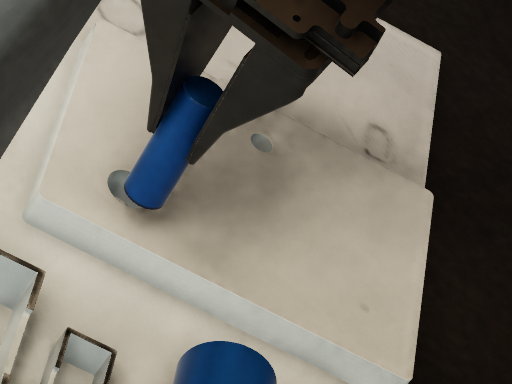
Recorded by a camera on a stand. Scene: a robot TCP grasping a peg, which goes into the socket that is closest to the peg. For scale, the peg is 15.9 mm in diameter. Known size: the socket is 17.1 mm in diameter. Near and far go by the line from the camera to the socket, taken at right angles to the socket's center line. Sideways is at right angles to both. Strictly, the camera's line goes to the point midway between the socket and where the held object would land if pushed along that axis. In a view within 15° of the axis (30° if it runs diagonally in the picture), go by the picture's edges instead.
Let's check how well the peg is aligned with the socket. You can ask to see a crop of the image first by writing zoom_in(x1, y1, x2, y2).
zoom_in(60, 60, 320, 320)
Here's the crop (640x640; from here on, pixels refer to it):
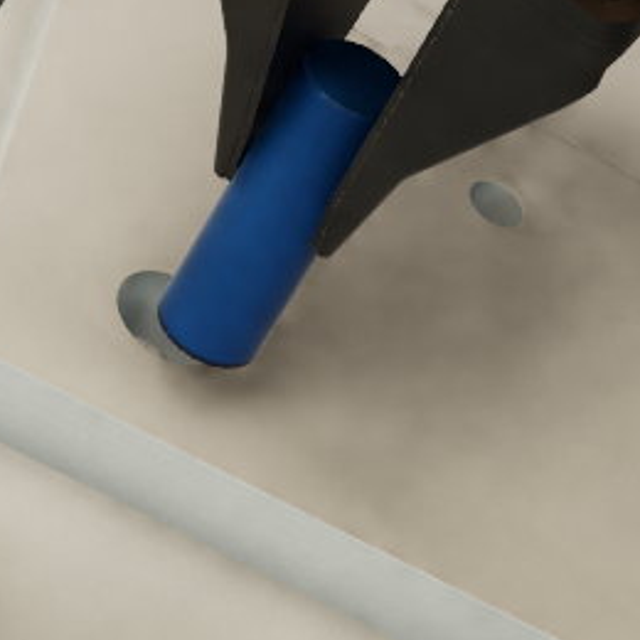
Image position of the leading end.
[207, 328]
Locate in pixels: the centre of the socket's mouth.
[172, 317]
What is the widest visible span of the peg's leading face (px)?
113 px
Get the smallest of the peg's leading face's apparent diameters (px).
70 px
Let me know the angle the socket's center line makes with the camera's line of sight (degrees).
50°
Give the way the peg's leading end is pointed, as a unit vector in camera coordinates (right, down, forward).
[-0.44, 0.67, 0.60]
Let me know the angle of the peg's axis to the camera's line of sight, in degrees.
52°
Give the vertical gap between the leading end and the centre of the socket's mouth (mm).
9 mm
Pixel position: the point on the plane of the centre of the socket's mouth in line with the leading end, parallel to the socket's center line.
[178, 370]
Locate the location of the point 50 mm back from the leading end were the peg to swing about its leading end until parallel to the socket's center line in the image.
[371, 97]
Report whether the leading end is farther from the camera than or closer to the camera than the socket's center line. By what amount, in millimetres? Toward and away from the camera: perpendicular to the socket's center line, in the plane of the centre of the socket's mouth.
closer, 9 mm
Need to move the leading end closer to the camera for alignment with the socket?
no
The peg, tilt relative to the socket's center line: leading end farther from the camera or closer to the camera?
closer
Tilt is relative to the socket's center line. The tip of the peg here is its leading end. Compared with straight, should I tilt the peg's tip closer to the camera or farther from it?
Farther from the camera.
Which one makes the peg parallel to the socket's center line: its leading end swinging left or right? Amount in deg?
left, 3°
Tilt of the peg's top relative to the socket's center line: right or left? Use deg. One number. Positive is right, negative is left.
-3
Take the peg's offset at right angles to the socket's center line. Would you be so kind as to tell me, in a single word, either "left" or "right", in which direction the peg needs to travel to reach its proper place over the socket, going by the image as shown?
left
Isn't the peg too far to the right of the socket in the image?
Yes
